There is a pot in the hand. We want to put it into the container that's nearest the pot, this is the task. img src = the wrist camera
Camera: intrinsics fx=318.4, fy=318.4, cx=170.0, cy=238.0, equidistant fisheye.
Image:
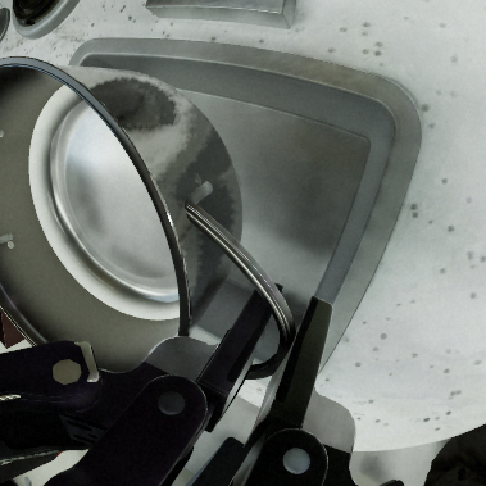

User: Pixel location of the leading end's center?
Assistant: (129, 196)
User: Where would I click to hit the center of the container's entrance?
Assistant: (171, 186)
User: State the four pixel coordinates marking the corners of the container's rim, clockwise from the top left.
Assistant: (81, 54), (402, 111), (291, 378), (48, 235)
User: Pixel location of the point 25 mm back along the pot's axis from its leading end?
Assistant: (93, 214)
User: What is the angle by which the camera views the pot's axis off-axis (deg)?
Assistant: 43.4
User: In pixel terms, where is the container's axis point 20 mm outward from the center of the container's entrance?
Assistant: (151, 187)
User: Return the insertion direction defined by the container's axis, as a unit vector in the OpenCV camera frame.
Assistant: [0.55, -0.16, 0.82]
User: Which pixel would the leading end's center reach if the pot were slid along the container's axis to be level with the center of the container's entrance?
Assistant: (182, 192)
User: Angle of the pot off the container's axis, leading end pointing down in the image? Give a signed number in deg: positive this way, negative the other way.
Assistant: -14.0
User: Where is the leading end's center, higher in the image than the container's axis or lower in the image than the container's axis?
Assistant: lower
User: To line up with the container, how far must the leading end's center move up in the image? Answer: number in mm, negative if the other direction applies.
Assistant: 4
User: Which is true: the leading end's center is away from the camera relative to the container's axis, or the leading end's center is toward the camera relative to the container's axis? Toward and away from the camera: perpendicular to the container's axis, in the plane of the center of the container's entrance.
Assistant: toward
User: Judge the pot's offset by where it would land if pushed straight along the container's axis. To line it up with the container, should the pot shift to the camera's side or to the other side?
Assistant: the other side
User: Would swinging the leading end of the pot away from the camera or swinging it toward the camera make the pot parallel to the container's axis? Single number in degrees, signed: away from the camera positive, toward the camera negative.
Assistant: 0.5
